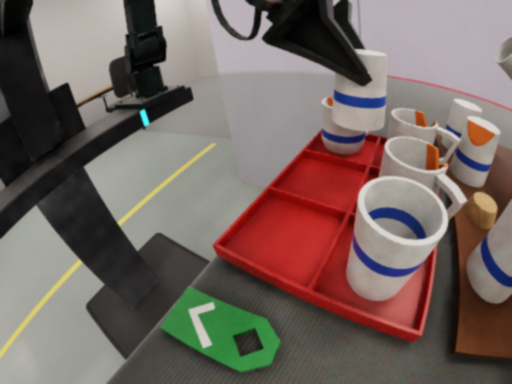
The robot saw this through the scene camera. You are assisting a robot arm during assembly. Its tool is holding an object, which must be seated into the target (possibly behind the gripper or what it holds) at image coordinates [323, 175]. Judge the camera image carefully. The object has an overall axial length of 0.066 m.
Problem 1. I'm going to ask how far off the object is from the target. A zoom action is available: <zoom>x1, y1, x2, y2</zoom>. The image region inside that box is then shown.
<zoom>240, 0, 470, 230</zoom>
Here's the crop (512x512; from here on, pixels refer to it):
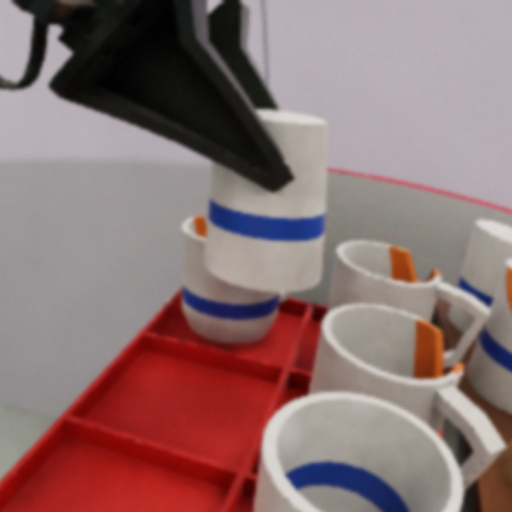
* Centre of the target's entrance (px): (184, 389)
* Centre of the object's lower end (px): (262, 266)
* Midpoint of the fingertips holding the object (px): (287, 176)
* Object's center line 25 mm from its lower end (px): (266, 211)
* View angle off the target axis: 54.6°
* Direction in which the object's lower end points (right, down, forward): [0.12, 0.77, 0.63]
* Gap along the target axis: 50.1 mm
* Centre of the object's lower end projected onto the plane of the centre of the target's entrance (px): (252, 364)
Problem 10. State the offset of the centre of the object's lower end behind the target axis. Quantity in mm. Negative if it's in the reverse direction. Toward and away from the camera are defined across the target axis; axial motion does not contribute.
27.2
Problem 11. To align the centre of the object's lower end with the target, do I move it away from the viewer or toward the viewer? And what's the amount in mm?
27.2 mm toward
